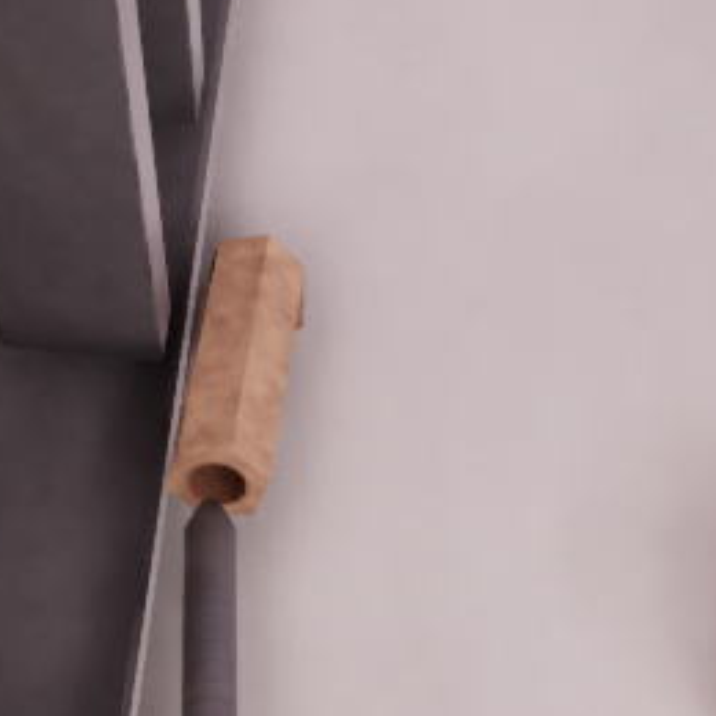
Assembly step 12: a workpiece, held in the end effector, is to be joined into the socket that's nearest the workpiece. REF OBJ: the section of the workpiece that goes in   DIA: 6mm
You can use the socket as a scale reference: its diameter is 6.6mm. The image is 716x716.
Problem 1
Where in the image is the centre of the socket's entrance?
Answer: [217, 484]

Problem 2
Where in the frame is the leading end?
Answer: [210, 504]

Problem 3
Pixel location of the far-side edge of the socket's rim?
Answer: [213, 503]

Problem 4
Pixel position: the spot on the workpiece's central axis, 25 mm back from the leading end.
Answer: [209, 688]

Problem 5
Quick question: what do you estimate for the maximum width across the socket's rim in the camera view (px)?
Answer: 58 px

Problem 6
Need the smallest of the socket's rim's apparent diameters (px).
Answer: 39 px

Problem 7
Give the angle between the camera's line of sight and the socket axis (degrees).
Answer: 50 degrees

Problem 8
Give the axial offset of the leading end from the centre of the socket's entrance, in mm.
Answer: 1.3 mm

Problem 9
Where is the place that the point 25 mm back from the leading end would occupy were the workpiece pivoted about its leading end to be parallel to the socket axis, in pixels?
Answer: [177, 685]

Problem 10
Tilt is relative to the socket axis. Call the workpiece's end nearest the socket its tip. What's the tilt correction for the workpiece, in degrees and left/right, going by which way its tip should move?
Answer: 8° right

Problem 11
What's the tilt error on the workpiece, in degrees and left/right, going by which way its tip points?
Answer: 8° left

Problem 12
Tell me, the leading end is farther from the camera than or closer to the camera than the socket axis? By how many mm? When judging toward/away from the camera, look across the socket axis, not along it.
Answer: farther, 2.0 mm
